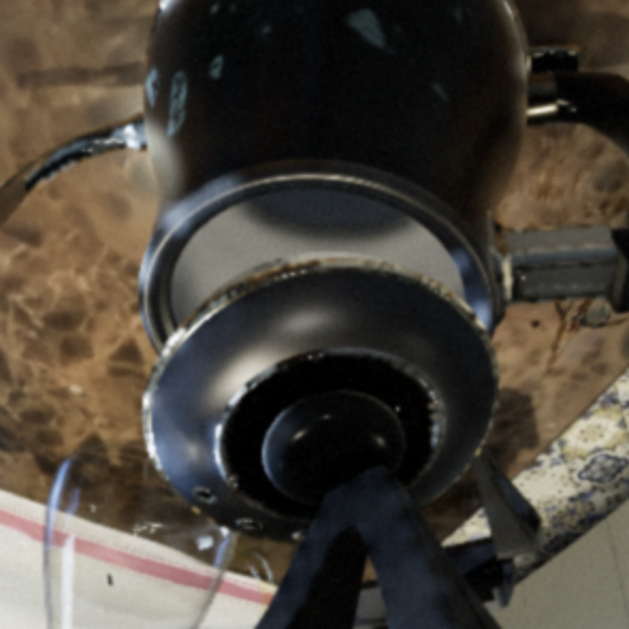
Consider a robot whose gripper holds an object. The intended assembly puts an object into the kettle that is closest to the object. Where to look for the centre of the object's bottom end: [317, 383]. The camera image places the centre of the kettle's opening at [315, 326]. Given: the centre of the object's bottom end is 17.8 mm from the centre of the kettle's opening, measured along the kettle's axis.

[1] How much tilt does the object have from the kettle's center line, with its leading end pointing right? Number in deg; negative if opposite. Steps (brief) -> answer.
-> Leading end at [317, 383]
20 mm back along its center line: [331, 438]
If it were straight, that would be at [312, 451]
The difference has a component of 17.8 px right
At about 4.71 px/mm, that's 17.8 / 4.71 = 3.8 mm
Its tail end leans asin(3.8 / 20) = 11° that way, so its leading end points left
So: -11

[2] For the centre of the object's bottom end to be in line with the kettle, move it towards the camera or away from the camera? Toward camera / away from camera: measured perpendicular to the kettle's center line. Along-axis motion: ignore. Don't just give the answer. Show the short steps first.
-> Leading end at [317, 383], kettle at [315, 326]
Gap along the axis ≈ 17.8 mm
Pushed straight in, it lands at [321, 331]
Its miss has a component of 4.4 px away from the camera
Scale that way ≈ 2.88 px/mm
Offset = 4.4 / 2.88 = 1.5 mm
So: Towards

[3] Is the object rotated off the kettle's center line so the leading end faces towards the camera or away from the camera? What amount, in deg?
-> Away, 12 degrees
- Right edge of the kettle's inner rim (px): [481, 338]
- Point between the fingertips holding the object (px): [361, 479]
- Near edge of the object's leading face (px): [321, 249]
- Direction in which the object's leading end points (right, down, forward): [-0.18, -0.38, 0.91]
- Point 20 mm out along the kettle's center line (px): [311, 385]
